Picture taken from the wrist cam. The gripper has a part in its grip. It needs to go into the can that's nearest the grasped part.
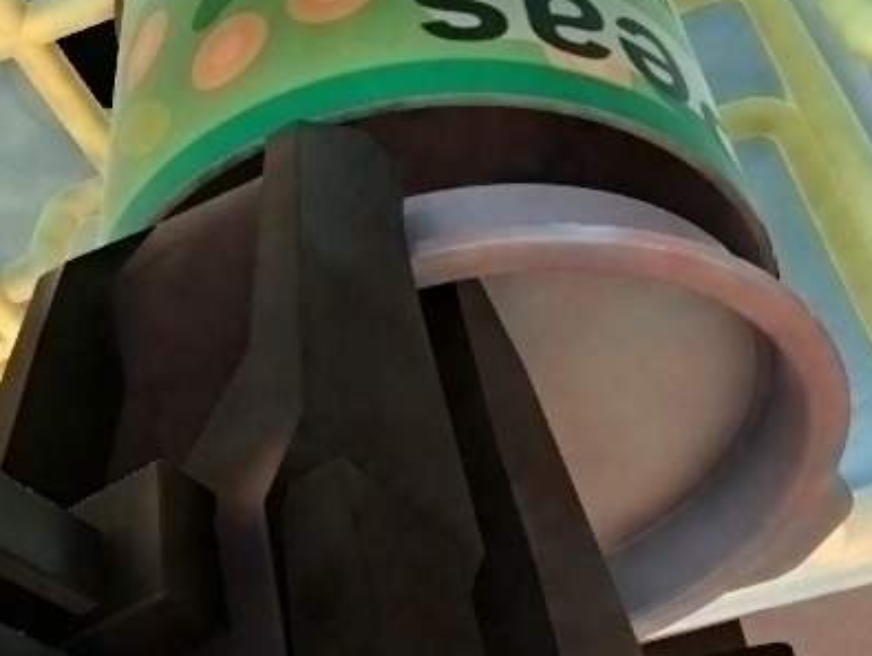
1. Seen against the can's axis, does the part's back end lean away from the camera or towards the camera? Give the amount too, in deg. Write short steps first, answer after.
If it were straight, the part would be seen about 54° from end-on
It's seen about 53° from end-on
Its back end leans 54 - 53 = 1° towards the camera, so its leading end points away from the camera
So: Towards, 1 degree

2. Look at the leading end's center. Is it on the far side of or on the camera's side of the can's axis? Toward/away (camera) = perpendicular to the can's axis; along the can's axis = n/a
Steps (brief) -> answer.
Leading end at [461, 417], can at [436, 361]
Gap along the axis ≈ 3.8 mm
Pushed straight in, it lands at [456, 385]
Its miss has a component of 26.7 px away from the camera
Scale that way ≈ 6.64 px/mm
Offset = 26.7 / 6.64 = 4.0 mm
So: Far side

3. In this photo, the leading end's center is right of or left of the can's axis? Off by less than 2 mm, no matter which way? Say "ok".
ok

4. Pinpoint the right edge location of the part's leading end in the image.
[769, 356]

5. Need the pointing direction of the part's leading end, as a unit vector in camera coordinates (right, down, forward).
[-0.15, -0.68, 0.72]

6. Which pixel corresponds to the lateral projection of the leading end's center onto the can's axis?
[441, 393]
